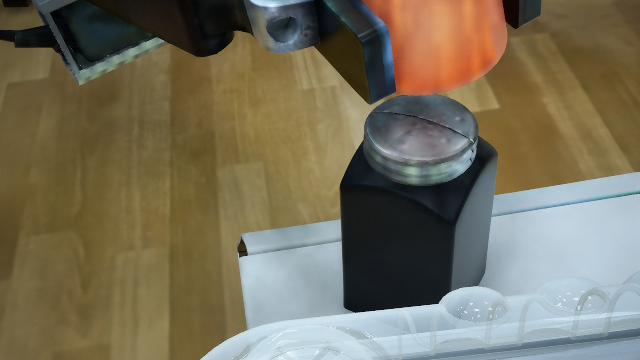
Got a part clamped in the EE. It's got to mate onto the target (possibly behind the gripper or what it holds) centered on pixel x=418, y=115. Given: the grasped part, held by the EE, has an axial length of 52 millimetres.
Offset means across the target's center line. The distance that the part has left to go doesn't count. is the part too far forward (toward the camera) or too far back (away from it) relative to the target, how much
too far forward, 1 mm

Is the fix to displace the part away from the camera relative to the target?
Yes

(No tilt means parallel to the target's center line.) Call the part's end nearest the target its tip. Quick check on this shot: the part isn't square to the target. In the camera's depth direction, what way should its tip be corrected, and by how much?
Toward the camera, 7°

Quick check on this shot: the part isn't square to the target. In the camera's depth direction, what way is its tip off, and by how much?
Away from the camera, 7°

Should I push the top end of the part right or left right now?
Right

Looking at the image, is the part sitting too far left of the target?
No
